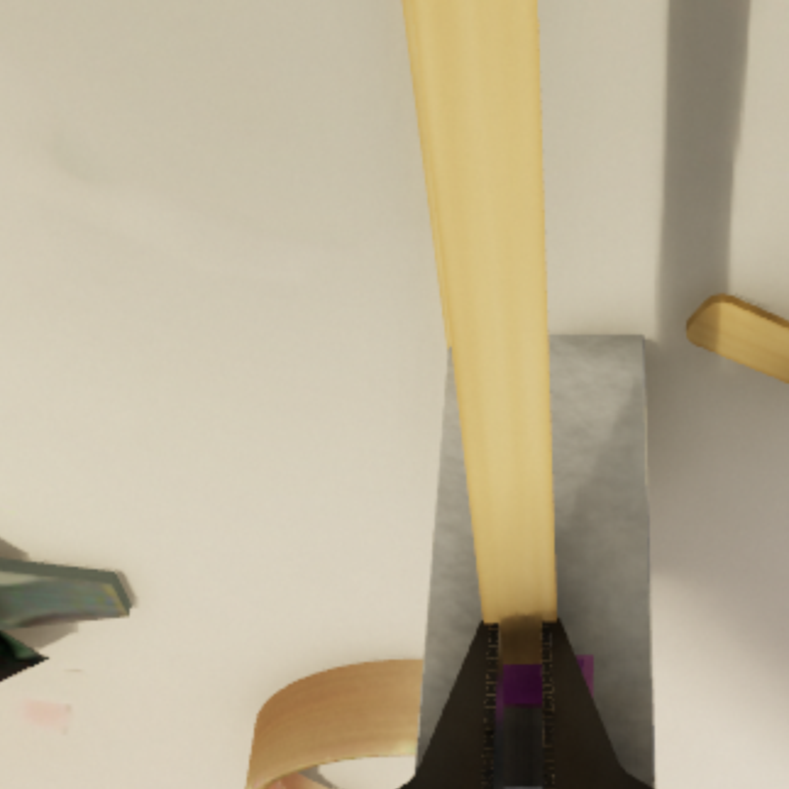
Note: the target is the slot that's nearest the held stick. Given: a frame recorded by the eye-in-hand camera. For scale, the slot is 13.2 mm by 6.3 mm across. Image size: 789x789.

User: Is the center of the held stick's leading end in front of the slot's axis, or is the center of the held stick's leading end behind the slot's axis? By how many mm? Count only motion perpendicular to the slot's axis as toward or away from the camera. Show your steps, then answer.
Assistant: Leading end at (523, 658), slot at (530, 680)
Gap along the axis ≈ 2.9 mm
Pushed straight in, it lands at (524, 669)
Its miss has a component of 11.4 px away from the viewer
Scale that way ≈ 7.05 px/mm
Offset = 11.4 / 7.05 = 1.6 mm
Final answer: behind, 1.6 mm
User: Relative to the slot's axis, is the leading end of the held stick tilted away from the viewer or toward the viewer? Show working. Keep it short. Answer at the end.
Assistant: If it were straight, the held stick would be seen about 29° from end-on
It's seen about 33° from end-on
Its tail end leans 33 - 29 = 4° away from the viewer, so its leading end points toward the viewer
Final answer: toward
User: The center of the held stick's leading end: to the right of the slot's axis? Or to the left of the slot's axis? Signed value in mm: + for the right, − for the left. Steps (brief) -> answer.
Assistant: Leading end at (523, 658), slot at (530, 680)
Gap along the axis ≈ 2.9 mm
Pushed straight in, it lands at (524, 669)
Its miss has a component of 5.9 px to the left
Scale that way ≈ 7.98 px/mm
Offset = 5.9 / 7.98 = 0.7 mm
Final answer: -0.7
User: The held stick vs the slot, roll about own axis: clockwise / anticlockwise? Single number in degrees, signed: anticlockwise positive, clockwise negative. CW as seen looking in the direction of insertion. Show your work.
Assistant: Across its leading end, its midline runs from (490, 659) to (555, 657)
Matched to the slot, that would run from (490, 658) to (555, 658)
So it's rolled about 2° anticlockwise
Final answer: 2
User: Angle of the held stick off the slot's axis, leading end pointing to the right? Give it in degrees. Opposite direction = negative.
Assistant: 0
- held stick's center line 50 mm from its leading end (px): (501, 357)
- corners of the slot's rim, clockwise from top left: (479, 658), (583, 659), (583, 703), (476, 702)
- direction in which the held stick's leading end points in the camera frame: [0.02, 0.57, 0.82]
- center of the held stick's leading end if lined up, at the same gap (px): (529, 669)
